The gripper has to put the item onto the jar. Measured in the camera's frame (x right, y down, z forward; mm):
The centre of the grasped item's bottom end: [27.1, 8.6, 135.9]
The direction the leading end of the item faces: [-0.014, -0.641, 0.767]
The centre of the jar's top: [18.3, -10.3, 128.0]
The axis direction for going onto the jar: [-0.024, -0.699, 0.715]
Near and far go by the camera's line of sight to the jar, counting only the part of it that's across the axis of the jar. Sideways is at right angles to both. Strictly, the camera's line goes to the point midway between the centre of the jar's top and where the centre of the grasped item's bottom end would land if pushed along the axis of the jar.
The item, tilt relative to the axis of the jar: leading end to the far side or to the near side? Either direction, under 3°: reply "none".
Far side

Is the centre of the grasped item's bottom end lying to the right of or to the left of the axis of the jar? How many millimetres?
Right, 3.3 mm

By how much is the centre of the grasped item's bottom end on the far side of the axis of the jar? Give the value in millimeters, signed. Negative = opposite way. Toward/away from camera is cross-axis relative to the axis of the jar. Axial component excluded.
20.6
